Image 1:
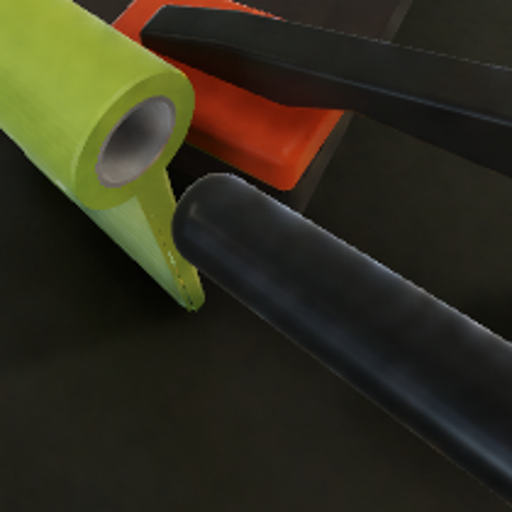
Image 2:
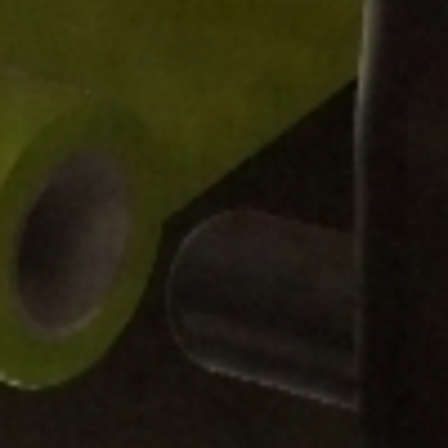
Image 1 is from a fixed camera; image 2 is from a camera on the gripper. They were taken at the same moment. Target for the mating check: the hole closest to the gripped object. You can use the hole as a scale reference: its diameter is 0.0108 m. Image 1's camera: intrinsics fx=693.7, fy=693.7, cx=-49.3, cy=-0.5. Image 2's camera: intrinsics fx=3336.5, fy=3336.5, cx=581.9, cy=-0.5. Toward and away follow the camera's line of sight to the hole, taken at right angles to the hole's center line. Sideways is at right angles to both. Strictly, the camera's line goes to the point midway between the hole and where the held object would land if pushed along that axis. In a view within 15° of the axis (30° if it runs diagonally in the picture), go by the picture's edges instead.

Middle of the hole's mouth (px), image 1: (137, 142)
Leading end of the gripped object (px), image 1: (190, 203)
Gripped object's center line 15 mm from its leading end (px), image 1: (330, 299)
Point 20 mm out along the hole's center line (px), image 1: (297, 269)
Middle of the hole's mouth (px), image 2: (73, 243)
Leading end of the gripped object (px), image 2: (198, 280)
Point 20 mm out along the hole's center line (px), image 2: (339, 326)
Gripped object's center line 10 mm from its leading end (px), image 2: (327, 314)
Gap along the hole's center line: 8.3 mm
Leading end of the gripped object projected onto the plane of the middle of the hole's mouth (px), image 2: (92, 247)
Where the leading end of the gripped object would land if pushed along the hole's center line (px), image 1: (133, 157)
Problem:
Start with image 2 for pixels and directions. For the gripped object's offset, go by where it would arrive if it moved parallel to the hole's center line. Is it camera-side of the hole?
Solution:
No.
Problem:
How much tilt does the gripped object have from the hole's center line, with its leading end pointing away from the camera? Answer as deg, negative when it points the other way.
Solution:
+5
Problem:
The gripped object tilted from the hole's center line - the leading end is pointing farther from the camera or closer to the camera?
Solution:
Farther
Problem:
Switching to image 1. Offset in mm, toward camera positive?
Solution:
-1.4 mm
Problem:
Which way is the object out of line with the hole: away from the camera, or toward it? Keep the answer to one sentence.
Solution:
It is out of line away from the camera.
